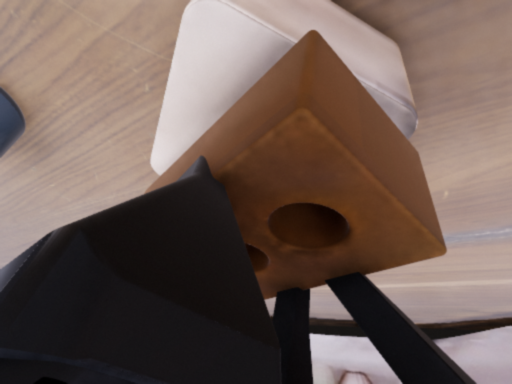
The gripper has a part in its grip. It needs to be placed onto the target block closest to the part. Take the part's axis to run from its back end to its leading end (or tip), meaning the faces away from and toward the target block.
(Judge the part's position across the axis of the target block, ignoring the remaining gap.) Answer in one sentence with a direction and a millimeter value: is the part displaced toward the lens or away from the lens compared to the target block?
It is displaced 5 mm toward the lens.

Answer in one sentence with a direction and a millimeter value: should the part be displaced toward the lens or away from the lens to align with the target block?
It should be displaced 5 mm away from the lens.

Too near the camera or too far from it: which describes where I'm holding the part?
Too near the camera.

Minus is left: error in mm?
1 mm

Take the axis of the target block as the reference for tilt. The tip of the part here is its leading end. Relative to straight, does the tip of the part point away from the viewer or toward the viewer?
away

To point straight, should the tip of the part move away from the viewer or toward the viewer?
toward

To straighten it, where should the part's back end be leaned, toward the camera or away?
It should be leaned away from the camera.

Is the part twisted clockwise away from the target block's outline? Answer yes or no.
Yes

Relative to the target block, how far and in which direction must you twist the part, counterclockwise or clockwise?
Twist it 17° counterclockwise.
